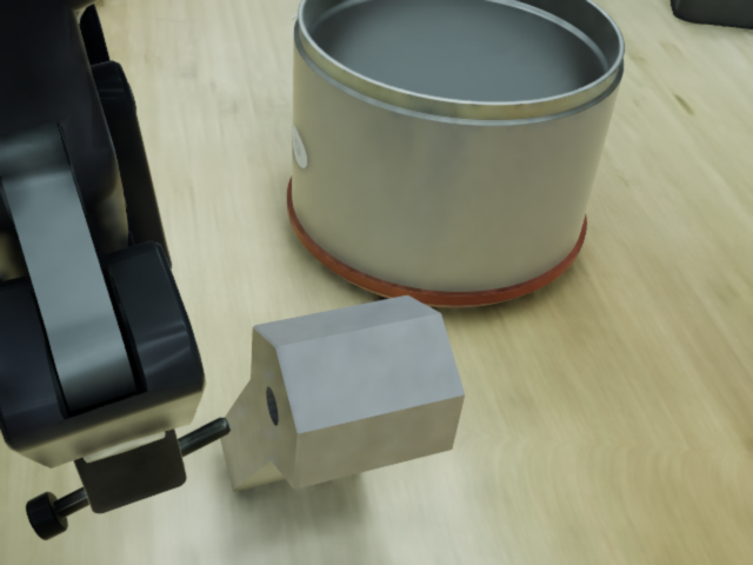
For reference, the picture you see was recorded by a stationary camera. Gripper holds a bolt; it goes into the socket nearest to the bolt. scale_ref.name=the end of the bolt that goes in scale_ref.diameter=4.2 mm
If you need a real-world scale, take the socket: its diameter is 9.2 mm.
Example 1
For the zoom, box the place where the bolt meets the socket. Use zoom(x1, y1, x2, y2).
zoom(160, 330, 350, 520)
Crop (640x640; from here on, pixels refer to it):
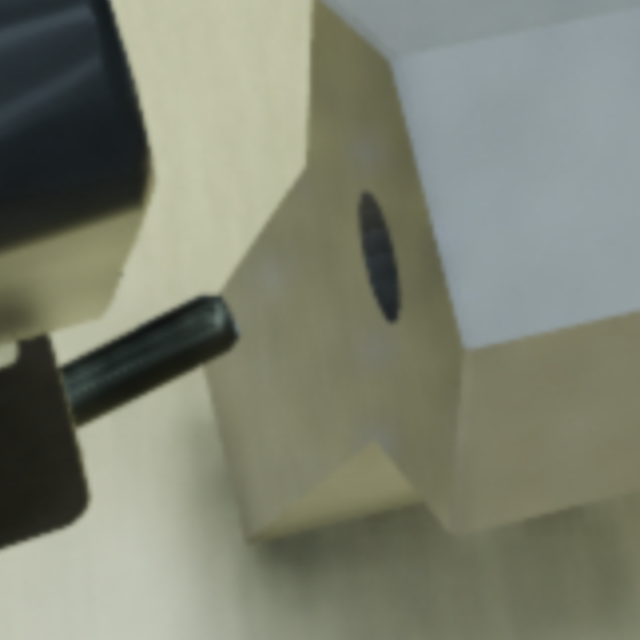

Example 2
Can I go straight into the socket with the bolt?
No. Swing the bolt's rear end 14° up in the image and 16° toward the camera, pivoting on its leading end. Shift the bolt 3.2 mm away from the camera. Then push it straight in.
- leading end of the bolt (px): (230, 315)
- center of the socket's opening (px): (379, 257)
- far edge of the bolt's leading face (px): (232, 312)
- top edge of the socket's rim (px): (364, 190)
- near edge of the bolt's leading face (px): (227, 318)
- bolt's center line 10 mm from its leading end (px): (93, 384)
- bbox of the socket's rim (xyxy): [359, 191, 399, 322]
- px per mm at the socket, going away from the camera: 3.3
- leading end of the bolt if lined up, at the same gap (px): (216, 293)
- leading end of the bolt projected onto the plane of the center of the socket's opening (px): (394, 278)
